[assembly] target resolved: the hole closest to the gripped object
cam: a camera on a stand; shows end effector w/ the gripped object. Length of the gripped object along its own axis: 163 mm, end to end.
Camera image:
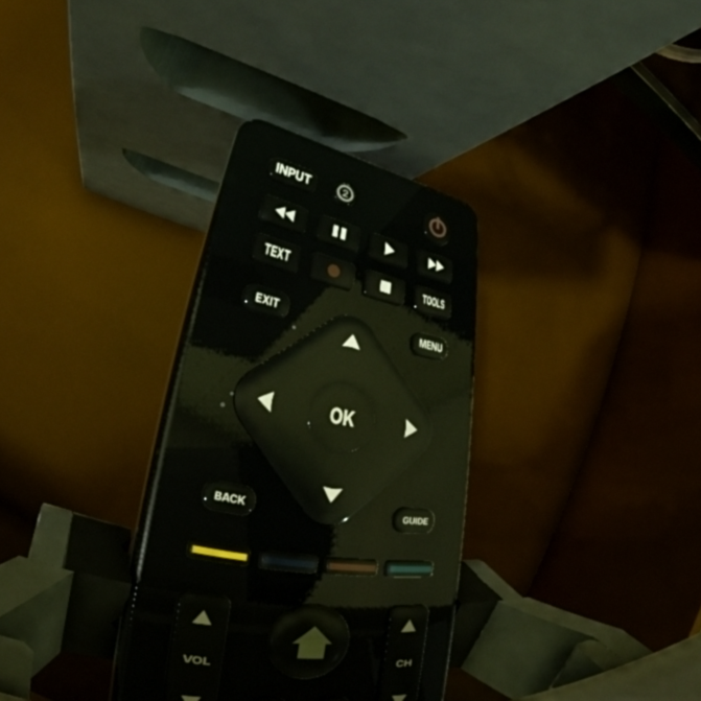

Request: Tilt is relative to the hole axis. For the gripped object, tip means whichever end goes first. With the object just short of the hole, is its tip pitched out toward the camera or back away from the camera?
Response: Back away from the camera
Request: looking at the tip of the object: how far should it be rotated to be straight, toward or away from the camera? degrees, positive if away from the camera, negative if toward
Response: -12°
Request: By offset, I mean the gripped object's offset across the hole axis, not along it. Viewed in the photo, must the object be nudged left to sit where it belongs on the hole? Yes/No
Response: Yes
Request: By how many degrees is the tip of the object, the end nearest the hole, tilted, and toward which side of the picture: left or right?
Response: 3° to the left
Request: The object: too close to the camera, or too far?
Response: Too far
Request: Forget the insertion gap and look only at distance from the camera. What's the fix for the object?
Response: Move it toward the camera.
